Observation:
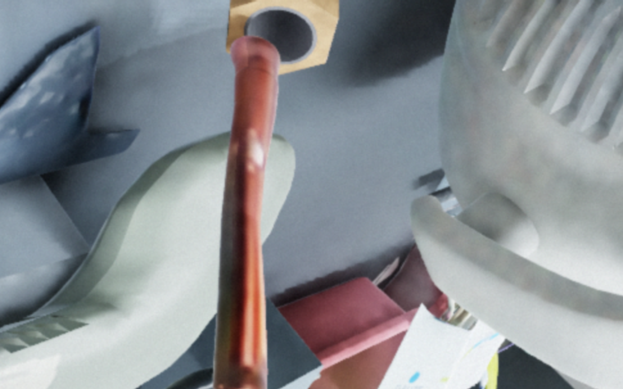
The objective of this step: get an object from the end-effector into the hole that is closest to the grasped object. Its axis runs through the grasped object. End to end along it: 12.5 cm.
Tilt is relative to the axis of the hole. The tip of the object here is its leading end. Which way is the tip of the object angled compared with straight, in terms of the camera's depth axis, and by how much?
Toward the camera, 3.7°
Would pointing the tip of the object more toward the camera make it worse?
Yes
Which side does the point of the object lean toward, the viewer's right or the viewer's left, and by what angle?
The viewer's left, 1.7°
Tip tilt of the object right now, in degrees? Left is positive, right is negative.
+1.7°
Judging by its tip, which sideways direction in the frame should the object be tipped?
Right
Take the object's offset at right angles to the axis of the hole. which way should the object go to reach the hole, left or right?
right
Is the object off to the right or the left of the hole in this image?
The left
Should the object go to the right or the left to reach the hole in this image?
The right
